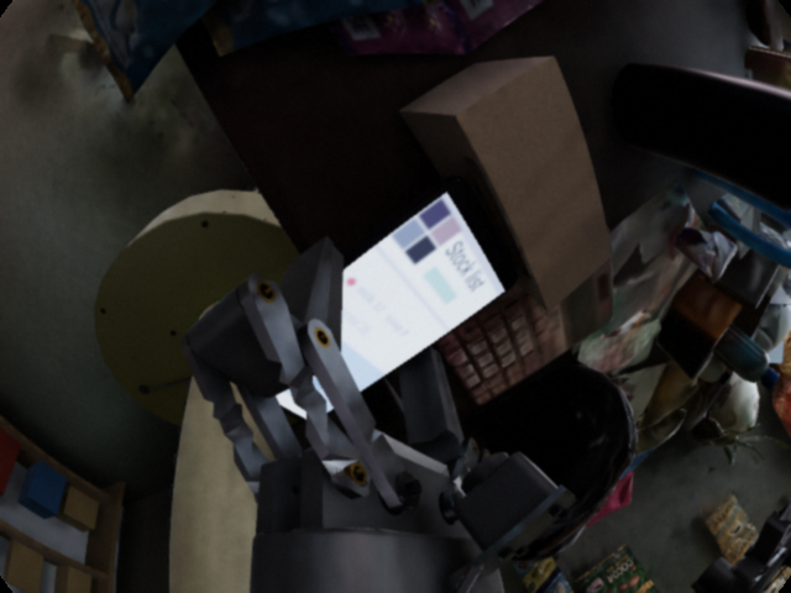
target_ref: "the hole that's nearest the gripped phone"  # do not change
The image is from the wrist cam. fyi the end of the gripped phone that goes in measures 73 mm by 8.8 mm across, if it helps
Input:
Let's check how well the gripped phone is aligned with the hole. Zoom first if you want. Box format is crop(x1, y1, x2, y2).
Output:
crop(330, 140, 670, 480)
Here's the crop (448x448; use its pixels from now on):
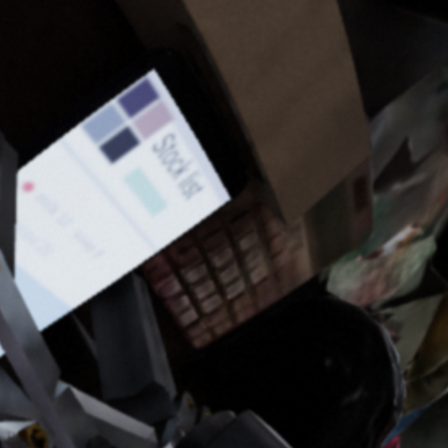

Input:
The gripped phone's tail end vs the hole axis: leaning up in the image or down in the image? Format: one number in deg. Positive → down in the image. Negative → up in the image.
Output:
-1

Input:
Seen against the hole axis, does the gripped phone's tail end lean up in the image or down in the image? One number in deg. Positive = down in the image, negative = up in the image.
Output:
-1

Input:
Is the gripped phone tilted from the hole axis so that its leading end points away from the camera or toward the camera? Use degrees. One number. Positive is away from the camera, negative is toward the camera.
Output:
-3

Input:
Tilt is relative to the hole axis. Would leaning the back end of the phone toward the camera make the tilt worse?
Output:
No

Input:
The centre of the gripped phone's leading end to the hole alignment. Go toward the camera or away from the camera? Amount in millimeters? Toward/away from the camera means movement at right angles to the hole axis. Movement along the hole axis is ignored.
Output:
toward, 8 mm

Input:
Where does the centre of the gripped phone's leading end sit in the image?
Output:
(217,117)

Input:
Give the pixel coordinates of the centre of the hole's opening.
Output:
(227,111)

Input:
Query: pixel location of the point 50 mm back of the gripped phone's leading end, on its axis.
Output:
(108,197)

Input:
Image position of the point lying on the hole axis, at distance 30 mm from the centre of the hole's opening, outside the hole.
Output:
(160,163)

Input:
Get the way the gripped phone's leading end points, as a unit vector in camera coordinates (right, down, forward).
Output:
[0.80, -0.59, -0.16]

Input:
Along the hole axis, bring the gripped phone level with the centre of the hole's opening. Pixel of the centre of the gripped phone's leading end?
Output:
(222,114)

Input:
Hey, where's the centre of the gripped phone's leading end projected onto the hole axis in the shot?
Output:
(223,114)
